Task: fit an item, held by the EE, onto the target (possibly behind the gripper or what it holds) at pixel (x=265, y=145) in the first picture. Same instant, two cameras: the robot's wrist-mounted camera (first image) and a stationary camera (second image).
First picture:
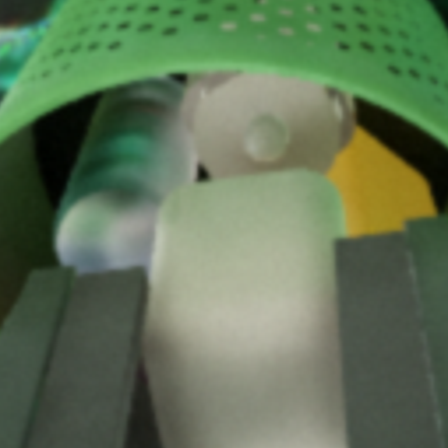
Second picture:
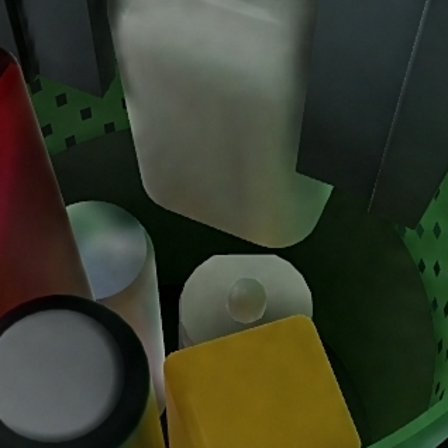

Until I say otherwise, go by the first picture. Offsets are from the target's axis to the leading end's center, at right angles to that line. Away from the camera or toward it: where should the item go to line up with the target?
Toward it
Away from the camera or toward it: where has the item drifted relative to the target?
Away from it
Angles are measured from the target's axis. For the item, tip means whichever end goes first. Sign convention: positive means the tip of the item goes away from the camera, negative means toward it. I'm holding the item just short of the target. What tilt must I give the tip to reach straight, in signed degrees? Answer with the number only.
4
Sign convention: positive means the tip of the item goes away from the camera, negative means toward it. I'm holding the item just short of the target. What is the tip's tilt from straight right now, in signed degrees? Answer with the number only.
-4
